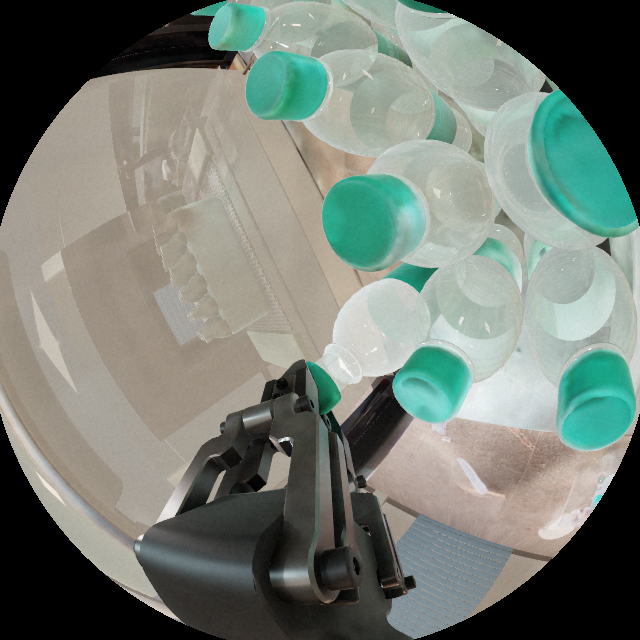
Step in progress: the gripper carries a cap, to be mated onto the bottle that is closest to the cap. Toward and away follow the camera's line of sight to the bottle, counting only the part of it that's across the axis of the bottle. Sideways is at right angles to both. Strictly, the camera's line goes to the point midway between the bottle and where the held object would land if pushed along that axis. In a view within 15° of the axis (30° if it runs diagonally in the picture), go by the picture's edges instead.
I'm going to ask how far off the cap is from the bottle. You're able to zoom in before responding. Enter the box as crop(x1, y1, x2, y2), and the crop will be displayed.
crop(270, 330, 370, 430)
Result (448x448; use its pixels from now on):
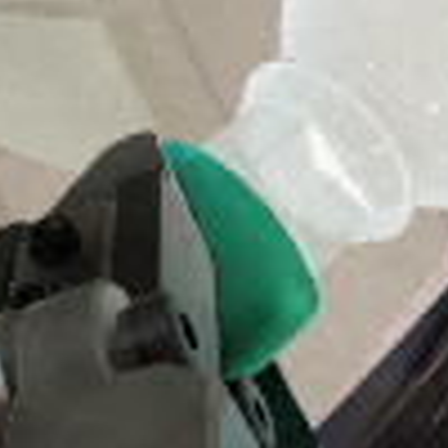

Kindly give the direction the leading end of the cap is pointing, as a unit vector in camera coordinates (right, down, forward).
[0.72, -0.49, 0.49]

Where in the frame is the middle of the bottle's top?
[247, 222]

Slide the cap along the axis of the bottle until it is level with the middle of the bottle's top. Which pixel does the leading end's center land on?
[263, 208]

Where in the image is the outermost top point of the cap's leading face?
[158, 144]

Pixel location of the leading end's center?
[234, 233]

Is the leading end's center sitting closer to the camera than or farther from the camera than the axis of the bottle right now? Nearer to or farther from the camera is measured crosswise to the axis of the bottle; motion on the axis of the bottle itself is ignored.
closer

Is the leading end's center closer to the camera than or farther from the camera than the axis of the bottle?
closer

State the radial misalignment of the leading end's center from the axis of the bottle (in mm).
7.4

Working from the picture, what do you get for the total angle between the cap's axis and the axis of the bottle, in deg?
2
